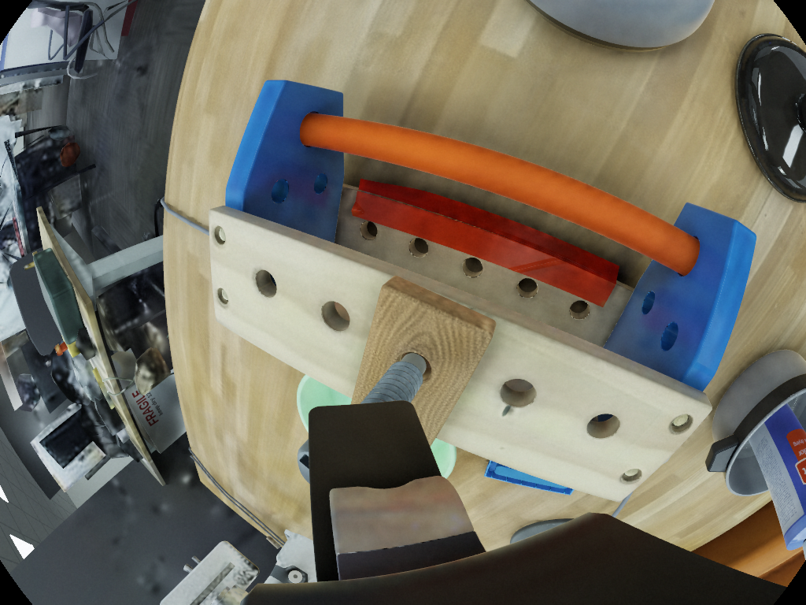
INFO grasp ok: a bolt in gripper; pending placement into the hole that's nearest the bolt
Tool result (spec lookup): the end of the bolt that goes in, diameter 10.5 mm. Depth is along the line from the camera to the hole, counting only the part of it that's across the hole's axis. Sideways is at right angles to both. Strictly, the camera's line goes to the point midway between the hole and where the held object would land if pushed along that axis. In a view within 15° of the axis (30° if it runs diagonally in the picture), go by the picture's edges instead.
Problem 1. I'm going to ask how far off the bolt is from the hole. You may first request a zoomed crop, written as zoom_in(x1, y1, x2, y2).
zoom_in(380, 280, 520, 420)
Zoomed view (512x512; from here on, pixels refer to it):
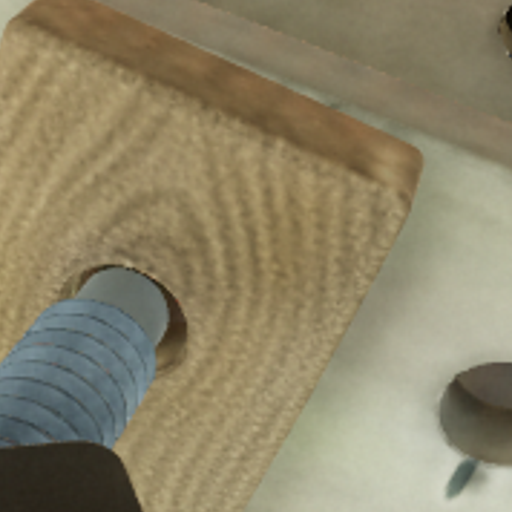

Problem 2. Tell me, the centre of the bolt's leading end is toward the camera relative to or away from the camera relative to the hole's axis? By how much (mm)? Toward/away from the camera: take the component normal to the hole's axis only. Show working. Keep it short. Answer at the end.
Leading end at [126, 305], hole at [123, 323]
Gap along the axis ≈ 7.6 mm
Pushed straight in, it lands at [154, 262]
Its miss has a component of 68.8 px toward the camera
Scale that way ≈ 7.89 px/mm
Offset = 68.8 / 7.89 = 8.7 mm
So: toward, 8.7 mm

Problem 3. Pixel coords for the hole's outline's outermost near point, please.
[151, 279]

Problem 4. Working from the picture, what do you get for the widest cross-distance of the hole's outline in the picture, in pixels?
132 px

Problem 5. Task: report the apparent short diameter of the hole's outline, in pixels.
99 px

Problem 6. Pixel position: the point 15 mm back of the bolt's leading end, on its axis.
[62, 397]

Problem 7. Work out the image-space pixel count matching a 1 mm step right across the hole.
10.0

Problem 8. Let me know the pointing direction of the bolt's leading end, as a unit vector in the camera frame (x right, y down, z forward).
[0.37, -0.34, 0.86]

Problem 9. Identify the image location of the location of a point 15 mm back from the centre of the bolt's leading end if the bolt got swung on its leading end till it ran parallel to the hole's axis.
[61, 406]

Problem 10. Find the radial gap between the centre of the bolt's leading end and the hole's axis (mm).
8.7 mm
